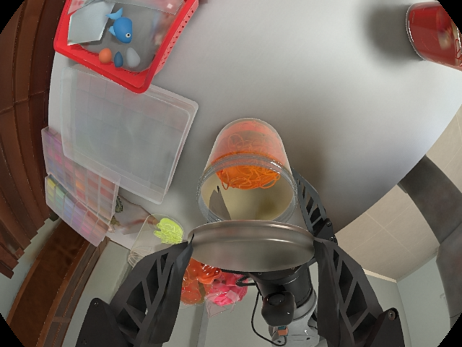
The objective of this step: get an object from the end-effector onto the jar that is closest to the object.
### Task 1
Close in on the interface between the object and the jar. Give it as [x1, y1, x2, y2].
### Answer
[140, 100, 370, 330]
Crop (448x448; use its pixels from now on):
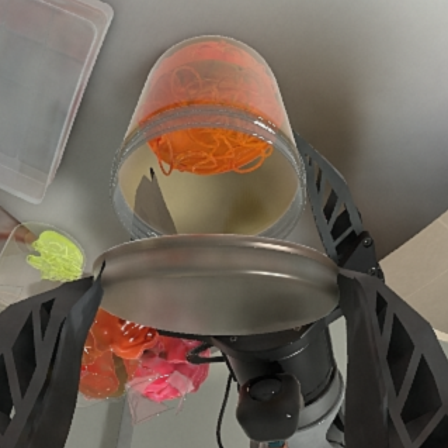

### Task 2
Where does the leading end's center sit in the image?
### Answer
(215, 286)

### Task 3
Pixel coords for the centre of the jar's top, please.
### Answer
(207, 208)

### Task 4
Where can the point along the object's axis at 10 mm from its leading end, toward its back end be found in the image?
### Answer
(214, 314)

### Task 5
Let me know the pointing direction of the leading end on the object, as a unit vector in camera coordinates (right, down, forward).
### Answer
[0.09, -0.76, 0.64]

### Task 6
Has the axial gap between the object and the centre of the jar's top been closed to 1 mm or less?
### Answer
no

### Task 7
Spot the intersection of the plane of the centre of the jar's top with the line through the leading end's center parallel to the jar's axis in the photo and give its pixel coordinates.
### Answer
(217, 210)

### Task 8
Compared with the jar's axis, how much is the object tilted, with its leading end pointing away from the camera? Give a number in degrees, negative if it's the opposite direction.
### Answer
-14

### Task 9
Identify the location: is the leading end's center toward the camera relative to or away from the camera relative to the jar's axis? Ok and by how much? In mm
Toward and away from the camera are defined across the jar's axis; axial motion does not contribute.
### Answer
away, 0.8 mm

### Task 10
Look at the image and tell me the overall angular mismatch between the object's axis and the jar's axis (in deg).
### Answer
14°
